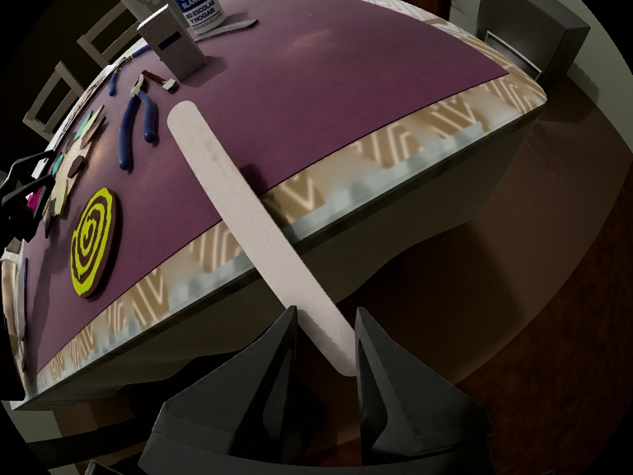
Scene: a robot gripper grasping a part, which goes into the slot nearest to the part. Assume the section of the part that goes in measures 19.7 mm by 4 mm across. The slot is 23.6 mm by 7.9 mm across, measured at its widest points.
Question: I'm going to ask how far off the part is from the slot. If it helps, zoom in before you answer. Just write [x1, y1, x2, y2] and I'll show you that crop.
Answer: [20, 20, 240, 240]
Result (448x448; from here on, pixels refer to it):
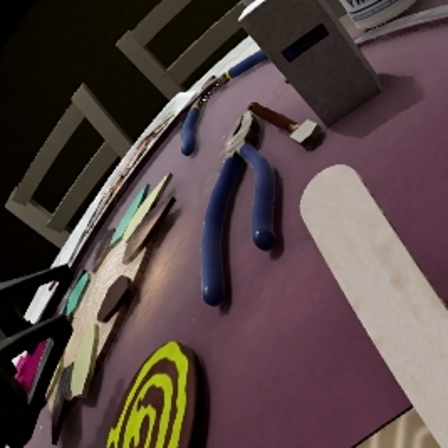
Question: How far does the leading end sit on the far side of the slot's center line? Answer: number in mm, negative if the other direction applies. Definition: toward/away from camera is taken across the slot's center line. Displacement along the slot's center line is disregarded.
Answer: 0.4
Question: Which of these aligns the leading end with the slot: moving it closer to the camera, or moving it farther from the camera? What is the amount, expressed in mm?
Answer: Closer, 0.4 mm
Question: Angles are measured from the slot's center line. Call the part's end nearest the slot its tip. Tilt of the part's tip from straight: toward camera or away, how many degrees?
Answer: Toward, 14°
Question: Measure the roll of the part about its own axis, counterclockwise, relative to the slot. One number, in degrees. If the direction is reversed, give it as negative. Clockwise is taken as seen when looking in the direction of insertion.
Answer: -1
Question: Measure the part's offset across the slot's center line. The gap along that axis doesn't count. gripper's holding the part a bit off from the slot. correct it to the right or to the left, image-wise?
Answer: to the left
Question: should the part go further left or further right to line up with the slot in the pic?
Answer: further left
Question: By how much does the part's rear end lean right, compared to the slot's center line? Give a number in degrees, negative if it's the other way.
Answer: 18
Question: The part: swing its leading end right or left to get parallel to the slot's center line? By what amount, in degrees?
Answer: Right, 18 degrees
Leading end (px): (319, 177)
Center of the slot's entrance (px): (305, 42)
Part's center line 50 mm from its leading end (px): (395, 303)
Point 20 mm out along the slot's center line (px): (304, 52)
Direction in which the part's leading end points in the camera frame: [-0.58, -0.81, -0.01]
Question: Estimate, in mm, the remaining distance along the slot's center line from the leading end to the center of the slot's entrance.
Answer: Hard to tell from this far: roughly 138 to 169 mm. A closer look would settle it.
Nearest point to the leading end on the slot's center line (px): (302, 178)
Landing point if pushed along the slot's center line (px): (314, 42)
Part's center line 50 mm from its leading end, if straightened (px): (333, 289)
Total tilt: 22 degrees
